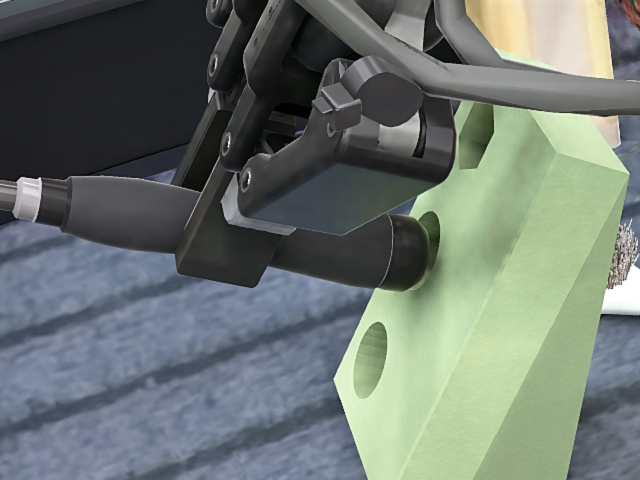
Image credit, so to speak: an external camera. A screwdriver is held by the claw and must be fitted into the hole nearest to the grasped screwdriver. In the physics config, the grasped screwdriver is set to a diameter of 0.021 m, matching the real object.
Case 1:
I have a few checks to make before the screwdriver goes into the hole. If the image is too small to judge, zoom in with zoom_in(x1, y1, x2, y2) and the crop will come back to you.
zoom_in(200, 120, 500, 420)
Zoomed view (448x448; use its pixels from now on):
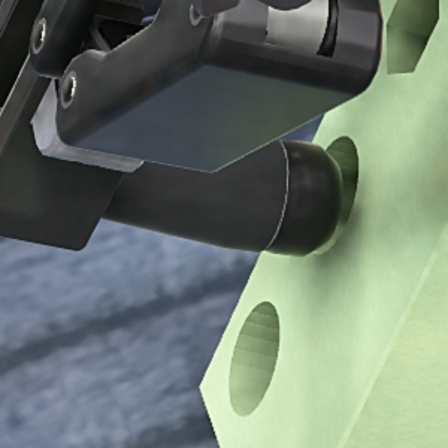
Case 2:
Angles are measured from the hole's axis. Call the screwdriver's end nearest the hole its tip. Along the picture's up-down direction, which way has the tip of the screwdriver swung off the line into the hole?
Upward
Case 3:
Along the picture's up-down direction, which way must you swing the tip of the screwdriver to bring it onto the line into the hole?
Downward
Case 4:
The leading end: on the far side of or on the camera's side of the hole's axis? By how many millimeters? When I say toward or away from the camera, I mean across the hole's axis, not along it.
Camera's side, 6 mm
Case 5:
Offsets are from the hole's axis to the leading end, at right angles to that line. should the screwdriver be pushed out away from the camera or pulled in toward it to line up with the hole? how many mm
pushed out away from the camera, 6 mm
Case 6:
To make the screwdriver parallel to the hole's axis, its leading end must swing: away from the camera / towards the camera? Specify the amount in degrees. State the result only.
Away, 1.0 deg
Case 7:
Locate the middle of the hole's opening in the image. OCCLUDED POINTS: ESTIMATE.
(330, 195)
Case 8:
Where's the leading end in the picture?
(333, 204)
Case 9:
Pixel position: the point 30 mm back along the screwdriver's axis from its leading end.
(177, 181)
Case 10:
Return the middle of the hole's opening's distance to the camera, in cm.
48.7 cm
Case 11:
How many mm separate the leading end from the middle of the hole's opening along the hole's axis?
2 mm
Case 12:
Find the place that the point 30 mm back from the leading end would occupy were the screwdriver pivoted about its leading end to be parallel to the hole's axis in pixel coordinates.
(182, 164)
